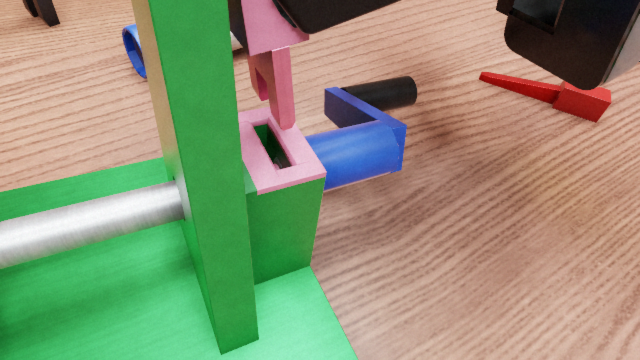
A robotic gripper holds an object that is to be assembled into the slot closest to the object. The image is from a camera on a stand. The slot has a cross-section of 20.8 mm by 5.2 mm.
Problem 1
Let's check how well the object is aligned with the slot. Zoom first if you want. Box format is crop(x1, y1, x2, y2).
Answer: crop(170, 0, 430, 260)
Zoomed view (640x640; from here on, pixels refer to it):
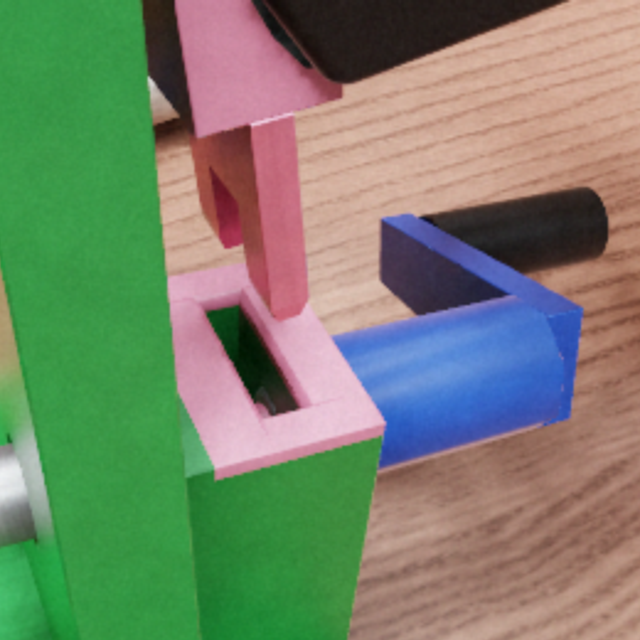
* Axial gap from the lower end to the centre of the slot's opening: 10.9 mm
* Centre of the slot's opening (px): (250, 349)
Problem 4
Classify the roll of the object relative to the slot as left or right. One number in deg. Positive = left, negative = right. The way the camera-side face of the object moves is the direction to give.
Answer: -2
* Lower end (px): (255, 271)
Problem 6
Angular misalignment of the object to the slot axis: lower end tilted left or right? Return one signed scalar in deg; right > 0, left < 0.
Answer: +8
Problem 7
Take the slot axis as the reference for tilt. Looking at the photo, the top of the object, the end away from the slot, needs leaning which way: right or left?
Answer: right
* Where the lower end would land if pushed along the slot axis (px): (252, 347)
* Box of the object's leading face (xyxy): [207, 221, 308, 328]
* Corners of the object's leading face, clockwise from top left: (207, 231), (238, 221), (308, 316), (275, 328)
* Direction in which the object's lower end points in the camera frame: [0.02, 0.68, 0.73]
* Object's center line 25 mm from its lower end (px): (226, 50)
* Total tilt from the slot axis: 8°
